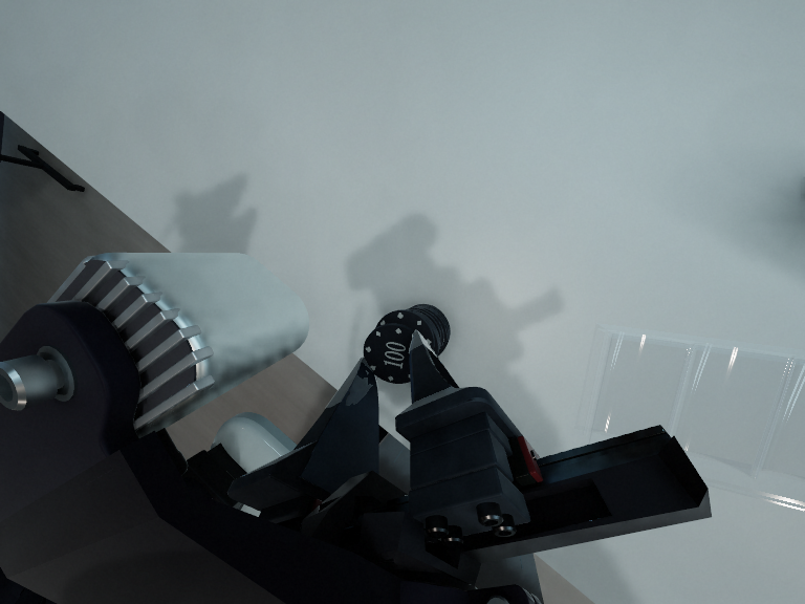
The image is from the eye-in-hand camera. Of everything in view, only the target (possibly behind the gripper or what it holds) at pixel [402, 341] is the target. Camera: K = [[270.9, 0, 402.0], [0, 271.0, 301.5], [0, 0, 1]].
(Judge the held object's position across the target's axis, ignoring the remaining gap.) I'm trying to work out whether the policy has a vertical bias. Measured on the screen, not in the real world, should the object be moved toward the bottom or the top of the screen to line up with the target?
Top

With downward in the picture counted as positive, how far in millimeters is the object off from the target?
+5.9 mm

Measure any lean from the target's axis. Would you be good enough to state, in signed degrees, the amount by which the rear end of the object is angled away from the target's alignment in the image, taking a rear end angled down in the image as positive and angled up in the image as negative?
+10°

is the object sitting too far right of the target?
no

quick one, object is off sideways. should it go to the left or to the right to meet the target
to the right

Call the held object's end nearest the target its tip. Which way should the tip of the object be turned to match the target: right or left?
Right

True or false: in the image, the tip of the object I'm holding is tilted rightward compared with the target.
False
